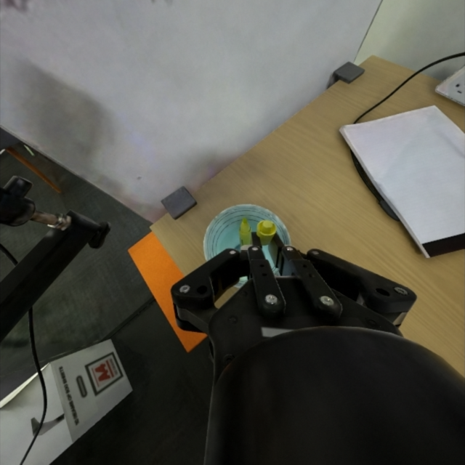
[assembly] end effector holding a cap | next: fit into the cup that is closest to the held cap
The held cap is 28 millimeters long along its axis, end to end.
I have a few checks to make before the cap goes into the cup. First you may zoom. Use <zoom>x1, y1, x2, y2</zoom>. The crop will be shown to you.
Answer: <zoom>150, 120, 390, 360</zoom>
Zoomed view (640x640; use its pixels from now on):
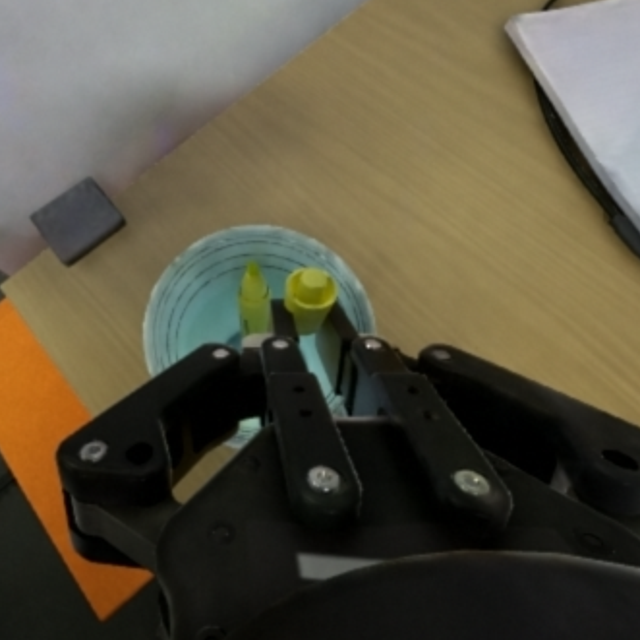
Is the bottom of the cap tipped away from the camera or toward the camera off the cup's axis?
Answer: Toward
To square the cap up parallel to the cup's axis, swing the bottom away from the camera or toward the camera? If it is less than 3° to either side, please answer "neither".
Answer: Away
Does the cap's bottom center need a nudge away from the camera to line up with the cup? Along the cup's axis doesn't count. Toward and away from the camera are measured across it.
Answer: No
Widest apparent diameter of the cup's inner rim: 221 px
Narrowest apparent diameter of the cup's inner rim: 212 px
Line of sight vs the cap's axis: 33°
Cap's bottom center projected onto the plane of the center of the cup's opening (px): (301, 322)
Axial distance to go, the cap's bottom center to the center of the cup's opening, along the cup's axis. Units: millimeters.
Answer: Unclear from nearly end-on: roughly 0 to 11 mm. A look from the side would help.
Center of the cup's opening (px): (255, 327)
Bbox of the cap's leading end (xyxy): [284, 304, 321, 336]
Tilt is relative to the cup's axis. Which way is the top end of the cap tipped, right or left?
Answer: It's tipped right.
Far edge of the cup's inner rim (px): (268, 229)
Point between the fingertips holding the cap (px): (301, 319)
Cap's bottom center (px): (302, 320)
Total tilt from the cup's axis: 16°
